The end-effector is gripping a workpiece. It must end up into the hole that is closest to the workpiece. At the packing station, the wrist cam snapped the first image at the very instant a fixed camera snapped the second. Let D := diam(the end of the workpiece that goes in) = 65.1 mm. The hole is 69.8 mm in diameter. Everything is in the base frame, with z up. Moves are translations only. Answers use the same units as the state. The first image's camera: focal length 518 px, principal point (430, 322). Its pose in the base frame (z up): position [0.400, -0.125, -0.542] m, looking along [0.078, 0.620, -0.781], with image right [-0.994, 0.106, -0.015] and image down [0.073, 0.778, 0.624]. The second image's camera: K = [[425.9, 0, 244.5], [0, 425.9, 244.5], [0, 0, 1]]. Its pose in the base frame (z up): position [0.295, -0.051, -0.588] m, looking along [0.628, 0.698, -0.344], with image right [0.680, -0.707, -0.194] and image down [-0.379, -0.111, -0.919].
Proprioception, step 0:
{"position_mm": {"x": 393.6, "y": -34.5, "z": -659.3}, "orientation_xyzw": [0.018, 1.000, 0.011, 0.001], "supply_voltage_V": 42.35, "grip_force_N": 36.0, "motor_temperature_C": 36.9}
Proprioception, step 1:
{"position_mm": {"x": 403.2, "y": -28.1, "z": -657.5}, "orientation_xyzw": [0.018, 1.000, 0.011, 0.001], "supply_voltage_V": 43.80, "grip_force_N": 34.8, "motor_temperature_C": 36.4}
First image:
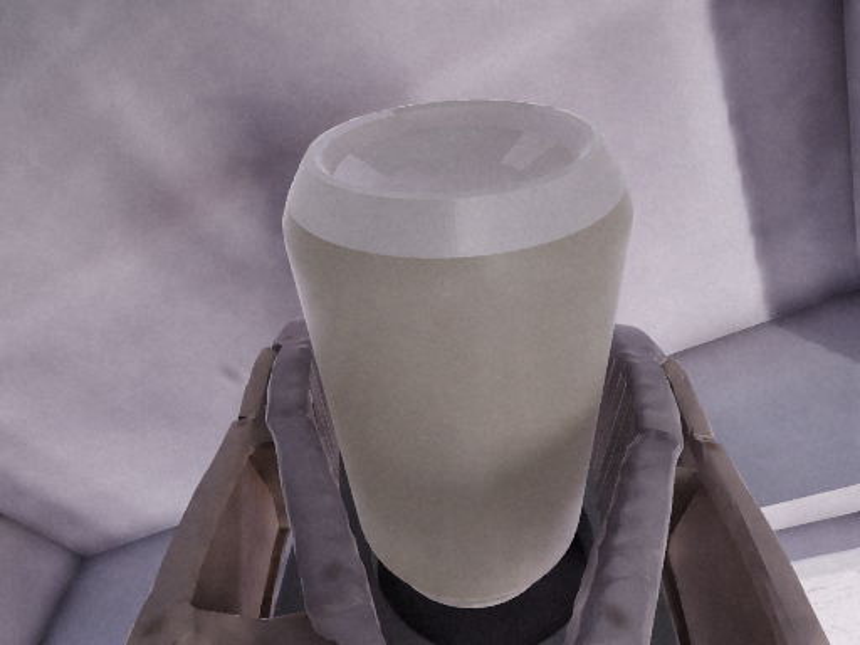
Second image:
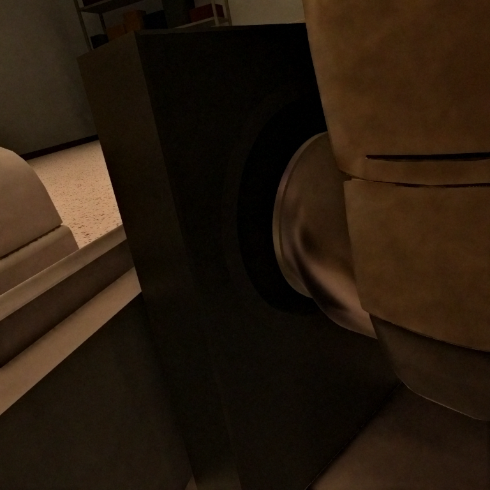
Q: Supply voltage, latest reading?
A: 43.80 V
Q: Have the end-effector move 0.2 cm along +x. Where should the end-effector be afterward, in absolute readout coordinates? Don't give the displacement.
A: {"x": 405.2, "y": -28.1, "z": -657.5}
